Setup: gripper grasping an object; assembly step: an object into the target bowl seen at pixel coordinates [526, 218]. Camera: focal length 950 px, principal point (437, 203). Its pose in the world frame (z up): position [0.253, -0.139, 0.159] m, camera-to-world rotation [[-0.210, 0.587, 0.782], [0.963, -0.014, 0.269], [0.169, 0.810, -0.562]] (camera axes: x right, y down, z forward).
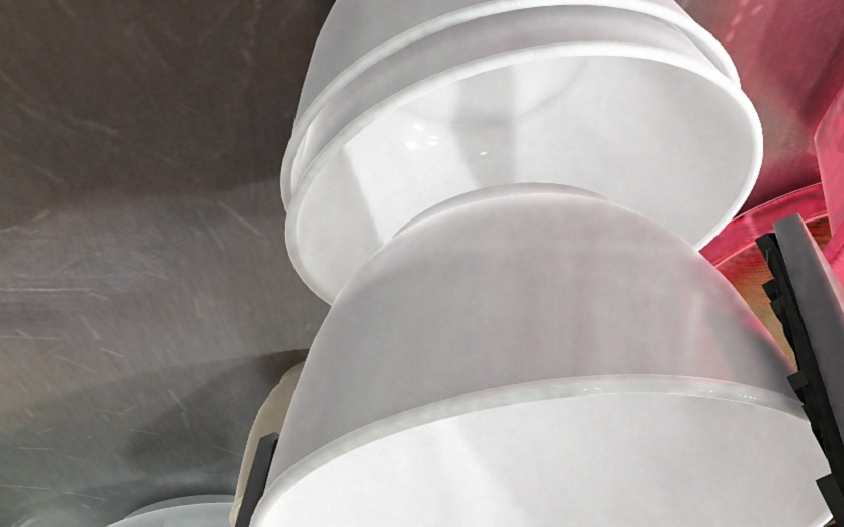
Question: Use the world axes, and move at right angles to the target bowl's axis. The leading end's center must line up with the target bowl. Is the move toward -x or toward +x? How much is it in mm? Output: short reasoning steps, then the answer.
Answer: Move to the right ≈ 5.4 mm, along [-0.41, 0.91, 0.00]
Move away from the viewer ≈ -0.2 mm, along [0.91, 0.41, 0.00]
x: 5.4 × -0.41 + -0.2 × 0.91 = -2.4 mm
Answer: -x, 2.4 mm

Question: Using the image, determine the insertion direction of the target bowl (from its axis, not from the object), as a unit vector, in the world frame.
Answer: [0.00, 0.00, -1.00]

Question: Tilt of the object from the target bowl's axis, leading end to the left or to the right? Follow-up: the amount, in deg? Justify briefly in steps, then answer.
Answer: Leading end at (510, 269)
30 mm back along its center line: (533, 415)
If it were straight, that would be at (548, 419)
The difference has a component of 12.9 px to the left
At about 5.93 px/mm, that's 12.9 / 5.93 = 2.2 mm
Its back end leans asin(2.2 / 30) = 4° that way, so its leading end points to the right
Answer: Right, 4°

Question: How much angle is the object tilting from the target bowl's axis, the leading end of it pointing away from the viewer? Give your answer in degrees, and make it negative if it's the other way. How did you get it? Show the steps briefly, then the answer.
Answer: If it were straight, the object would be seen about 61° from end-on
It's seen about 55° from end-on
Its back end leans 61 - 55 = 6° toward the viewer, so its leading end points away from the viewer
Answer: 6

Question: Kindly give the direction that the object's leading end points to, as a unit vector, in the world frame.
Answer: [0.06, 0.10, -0.99]

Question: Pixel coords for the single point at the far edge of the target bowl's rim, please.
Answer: (550, 318)

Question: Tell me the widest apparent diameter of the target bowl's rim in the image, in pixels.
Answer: 467 px

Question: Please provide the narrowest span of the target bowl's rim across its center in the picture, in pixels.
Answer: 251 px

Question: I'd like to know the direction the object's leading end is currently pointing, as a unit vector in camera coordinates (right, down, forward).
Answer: [-0.08, -0.77, 0.63]

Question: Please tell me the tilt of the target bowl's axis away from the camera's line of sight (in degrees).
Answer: 58°

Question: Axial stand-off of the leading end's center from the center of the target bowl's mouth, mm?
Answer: 9.8 mm

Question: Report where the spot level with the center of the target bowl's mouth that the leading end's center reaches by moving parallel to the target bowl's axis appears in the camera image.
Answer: (499, 226)
